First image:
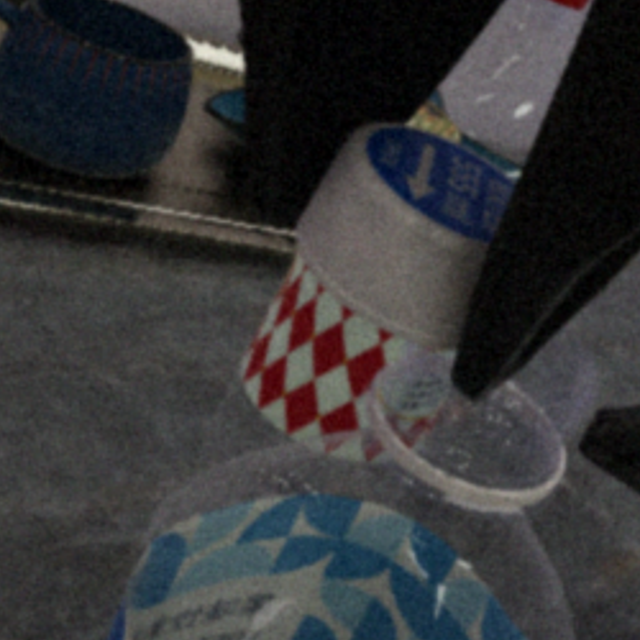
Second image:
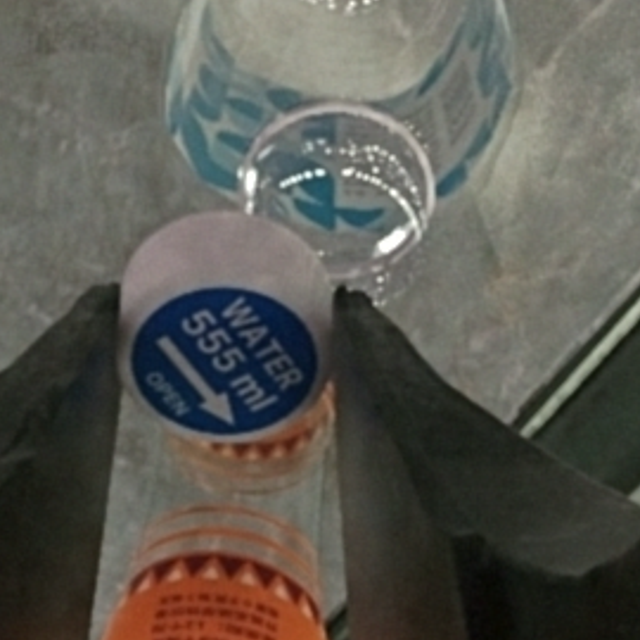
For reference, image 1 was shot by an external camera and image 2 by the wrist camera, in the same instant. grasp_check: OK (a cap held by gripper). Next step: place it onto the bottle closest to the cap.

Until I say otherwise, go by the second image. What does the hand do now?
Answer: Tilt the cap's back end 5° left, pivoting on its leading end. Move the cap 14.5 mm right and 10.1 mm toward the camera. Then guide it straight on.

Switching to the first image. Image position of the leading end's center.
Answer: (404, 273)

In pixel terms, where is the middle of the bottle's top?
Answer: (518, 337)

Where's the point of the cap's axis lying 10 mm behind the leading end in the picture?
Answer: (439, 214)

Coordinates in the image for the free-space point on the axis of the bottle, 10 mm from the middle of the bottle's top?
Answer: (550, 278)

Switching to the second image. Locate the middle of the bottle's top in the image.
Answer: (334, 243)

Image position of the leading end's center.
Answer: (226, 301)

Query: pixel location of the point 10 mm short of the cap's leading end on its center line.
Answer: (225, 343)

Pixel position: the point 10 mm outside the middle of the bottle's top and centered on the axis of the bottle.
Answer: (333, 282)

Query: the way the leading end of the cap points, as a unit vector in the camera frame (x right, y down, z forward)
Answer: [0.01, -0.54, 0.84]

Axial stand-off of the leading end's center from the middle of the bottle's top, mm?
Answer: 2.3 mm

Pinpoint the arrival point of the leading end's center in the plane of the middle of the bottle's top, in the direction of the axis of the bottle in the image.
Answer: (227, 292)

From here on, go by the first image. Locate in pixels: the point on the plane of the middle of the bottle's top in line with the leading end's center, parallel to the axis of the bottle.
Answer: (398, 287)

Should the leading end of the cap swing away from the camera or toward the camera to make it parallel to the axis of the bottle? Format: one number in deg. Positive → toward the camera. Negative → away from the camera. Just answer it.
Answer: 2

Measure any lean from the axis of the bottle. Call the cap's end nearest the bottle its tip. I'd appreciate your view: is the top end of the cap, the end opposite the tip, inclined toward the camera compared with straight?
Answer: Yes

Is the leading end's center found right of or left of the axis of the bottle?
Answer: left
